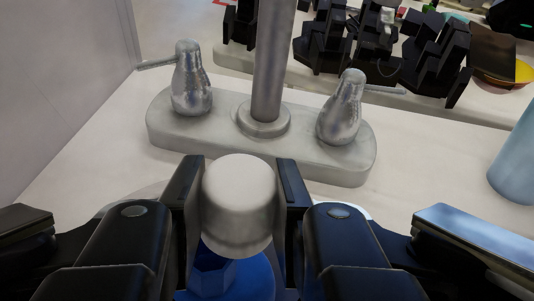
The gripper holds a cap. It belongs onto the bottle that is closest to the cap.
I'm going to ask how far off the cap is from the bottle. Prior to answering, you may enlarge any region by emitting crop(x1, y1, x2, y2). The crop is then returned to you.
crop(120, 101, 320, 301)
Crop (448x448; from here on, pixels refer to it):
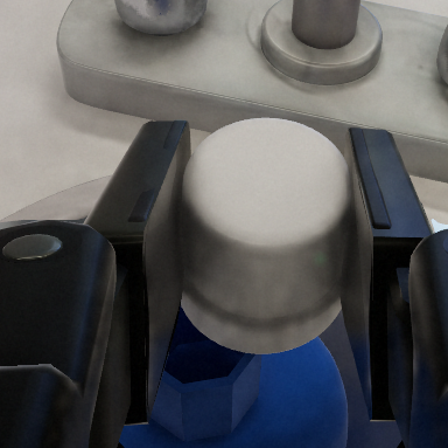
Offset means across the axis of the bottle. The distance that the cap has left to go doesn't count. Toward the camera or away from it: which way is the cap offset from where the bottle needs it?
Away
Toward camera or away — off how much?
1.3 mm away from the camera.
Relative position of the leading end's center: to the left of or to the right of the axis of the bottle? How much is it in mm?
9.5 mm right
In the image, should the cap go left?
Yes
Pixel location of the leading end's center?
(262,273)
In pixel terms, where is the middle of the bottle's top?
(199,331)
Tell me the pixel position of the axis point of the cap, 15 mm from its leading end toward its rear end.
(266,213)
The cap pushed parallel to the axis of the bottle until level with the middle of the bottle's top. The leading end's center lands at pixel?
(259,322)
